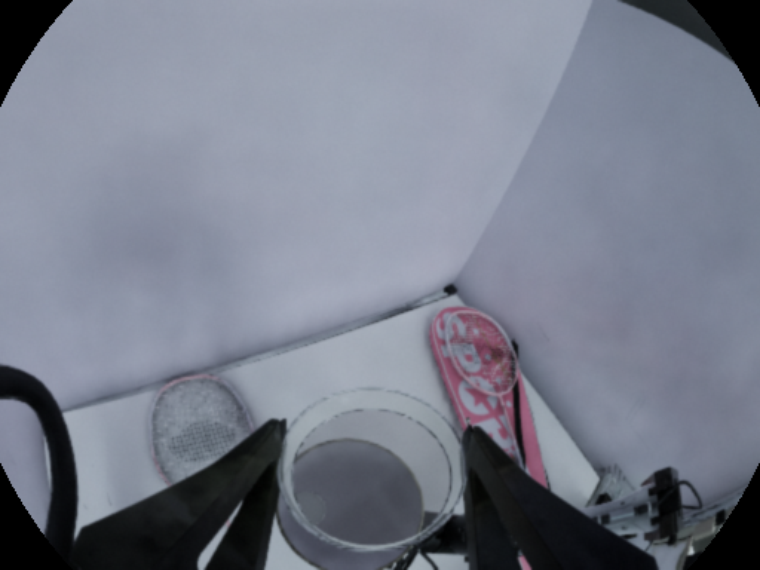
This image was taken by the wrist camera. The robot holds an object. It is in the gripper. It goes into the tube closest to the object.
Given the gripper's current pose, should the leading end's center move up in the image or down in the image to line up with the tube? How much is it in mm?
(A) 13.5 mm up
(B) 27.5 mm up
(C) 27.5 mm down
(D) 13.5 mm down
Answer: D

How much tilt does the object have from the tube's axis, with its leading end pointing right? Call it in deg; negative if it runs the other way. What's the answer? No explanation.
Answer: 13.7

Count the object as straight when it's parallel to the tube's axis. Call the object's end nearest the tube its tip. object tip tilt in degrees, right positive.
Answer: 13.7

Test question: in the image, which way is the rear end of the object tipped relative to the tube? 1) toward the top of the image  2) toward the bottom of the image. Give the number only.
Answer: 1

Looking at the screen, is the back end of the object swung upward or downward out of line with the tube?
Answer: upward

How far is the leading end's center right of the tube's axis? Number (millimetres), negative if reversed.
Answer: 3.1

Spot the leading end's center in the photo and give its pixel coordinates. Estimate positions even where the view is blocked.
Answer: (371, 472)

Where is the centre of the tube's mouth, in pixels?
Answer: (352, 506)

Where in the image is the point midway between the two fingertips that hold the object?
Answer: (373, 440)

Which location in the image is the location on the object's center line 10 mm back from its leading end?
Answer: (371, 463)

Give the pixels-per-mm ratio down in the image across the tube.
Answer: 2.2

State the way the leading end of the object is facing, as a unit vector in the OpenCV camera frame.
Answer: [-0.03, 0.85, 0.53]

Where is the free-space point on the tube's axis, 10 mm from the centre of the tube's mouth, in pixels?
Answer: (357, 506)

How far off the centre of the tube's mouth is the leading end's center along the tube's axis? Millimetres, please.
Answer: Can't tell exactly when looking along the axis: about 9 to 24 mm. A look from the side would settle it.

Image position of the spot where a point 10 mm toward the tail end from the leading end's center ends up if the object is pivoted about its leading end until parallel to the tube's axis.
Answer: (378, 469)

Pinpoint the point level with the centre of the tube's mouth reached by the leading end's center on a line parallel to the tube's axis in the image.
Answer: (360, 478)
